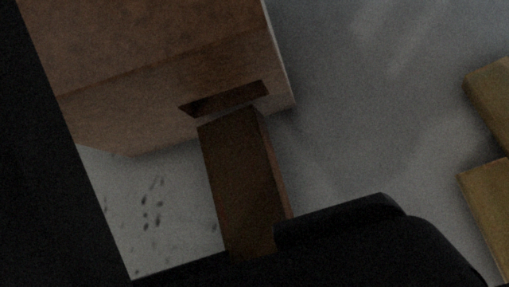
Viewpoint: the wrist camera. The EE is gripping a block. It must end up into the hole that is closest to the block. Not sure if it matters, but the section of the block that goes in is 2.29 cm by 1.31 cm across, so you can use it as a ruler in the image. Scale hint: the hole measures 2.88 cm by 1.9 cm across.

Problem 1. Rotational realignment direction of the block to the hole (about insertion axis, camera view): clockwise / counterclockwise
clockwise
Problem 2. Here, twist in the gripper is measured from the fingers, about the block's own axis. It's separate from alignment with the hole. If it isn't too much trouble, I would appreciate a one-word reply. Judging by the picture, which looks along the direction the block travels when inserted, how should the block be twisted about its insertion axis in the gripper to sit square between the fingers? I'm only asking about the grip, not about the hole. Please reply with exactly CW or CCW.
CW
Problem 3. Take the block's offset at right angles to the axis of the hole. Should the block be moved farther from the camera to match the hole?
No
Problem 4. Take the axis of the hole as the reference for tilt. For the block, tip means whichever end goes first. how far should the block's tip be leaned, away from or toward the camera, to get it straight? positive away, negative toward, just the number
-12°
